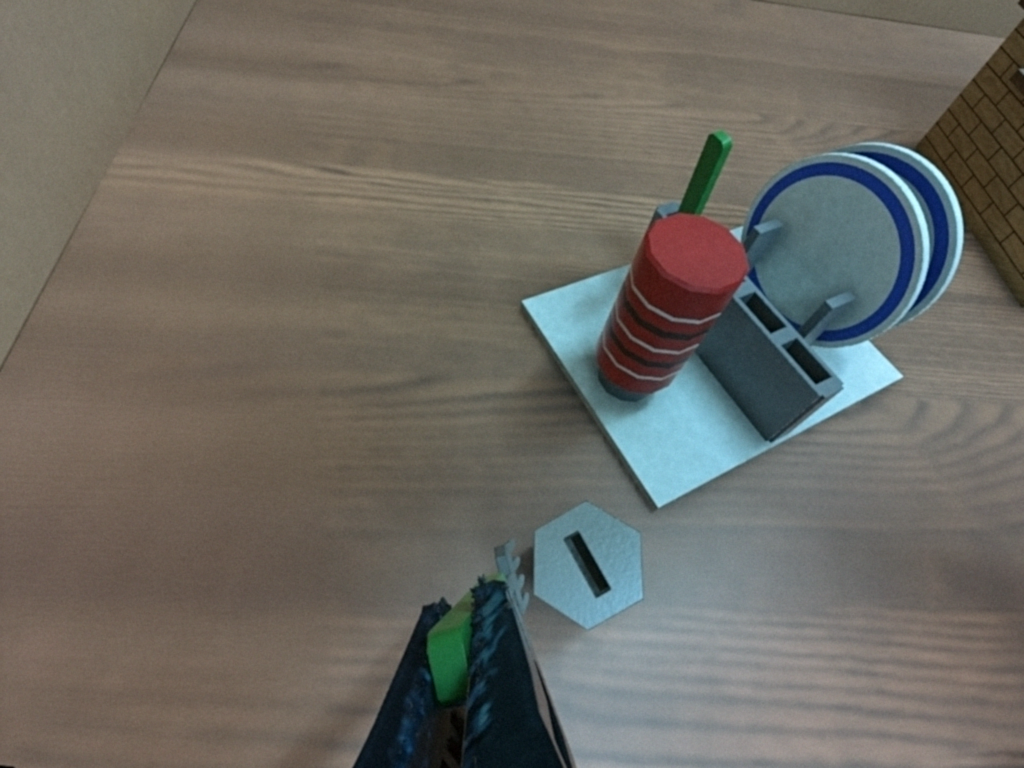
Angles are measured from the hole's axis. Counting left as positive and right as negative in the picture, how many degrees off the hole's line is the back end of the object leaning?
-6.0°

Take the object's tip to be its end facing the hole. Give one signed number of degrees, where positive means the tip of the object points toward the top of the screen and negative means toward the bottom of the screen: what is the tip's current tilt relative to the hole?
4.2

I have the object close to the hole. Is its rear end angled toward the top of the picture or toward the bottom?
Bottom

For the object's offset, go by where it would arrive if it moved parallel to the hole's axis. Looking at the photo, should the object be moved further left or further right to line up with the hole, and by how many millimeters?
Further right, 22.3 mm

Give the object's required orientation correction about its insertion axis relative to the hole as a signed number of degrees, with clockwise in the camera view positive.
-15.1°

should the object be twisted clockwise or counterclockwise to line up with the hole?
counterclockwise

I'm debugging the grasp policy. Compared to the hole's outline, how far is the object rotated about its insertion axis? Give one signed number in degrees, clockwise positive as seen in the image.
15.1°
